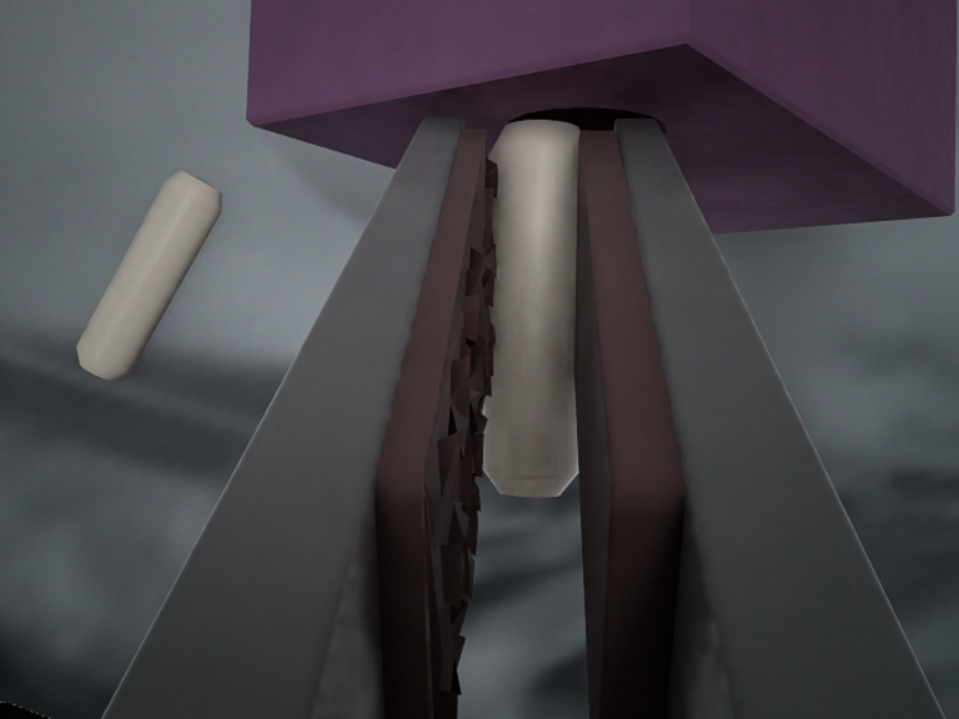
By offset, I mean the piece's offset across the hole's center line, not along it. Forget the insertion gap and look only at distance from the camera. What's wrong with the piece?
Too close to the camera.
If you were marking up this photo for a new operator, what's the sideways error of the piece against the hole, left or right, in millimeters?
Left, 3.9 mm
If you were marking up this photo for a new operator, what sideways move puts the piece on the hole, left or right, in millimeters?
Right, 3.9 mm
